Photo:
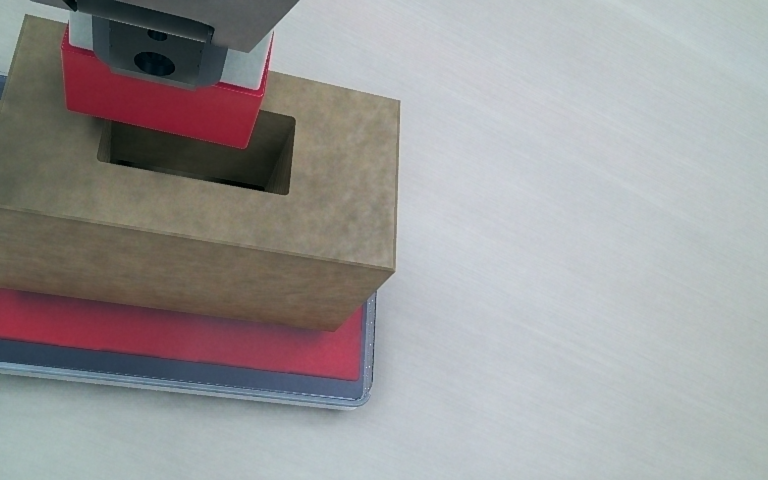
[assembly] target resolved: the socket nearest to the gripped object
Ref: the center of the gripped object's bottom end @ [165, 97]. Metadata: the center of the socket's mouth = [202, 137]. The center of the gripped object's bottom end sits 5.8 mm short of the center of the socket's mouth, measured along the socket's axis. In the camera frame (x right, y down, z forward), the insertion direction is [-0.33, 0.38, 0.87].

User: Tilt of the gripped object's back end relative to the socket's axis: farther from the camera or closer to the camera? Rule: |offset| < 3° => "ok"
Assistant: ok
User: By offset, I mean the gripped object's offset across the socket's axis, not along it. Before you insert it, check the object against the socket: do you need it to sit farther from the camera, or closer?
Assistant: Closer
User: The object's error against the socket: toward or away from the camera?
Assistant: Away
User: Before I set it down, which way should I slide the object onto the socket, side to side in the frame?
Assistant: Right
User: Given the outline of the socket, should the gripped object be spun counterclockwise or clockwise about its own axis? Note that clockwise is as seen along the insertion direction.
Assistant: counterclockwise
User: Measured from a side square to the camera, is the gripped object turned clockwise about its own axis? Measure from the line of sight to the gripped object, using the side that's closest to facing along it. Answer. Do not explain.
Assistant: yes
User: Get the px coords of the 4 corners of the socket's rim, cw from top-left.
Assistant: [113, 78], [296, 117], [288, 196], [95, 160]
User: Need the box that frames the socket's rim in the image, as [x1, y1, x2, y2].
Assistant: [95, 78, 296, 196]
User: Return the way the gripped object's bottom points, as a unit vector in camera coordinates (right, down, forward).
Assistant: [-0.32, 0.37, 0.87]
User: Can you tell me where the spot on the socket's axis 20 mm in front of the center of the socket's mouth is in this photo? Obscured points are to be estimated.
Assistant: [213, 89]
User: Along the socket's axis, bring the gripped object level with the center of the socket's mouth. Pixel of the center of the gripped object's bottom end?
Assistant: [163, 111]
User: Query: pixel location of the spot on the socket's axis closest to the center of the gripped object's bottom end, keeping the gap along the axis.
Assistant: [205, 124]
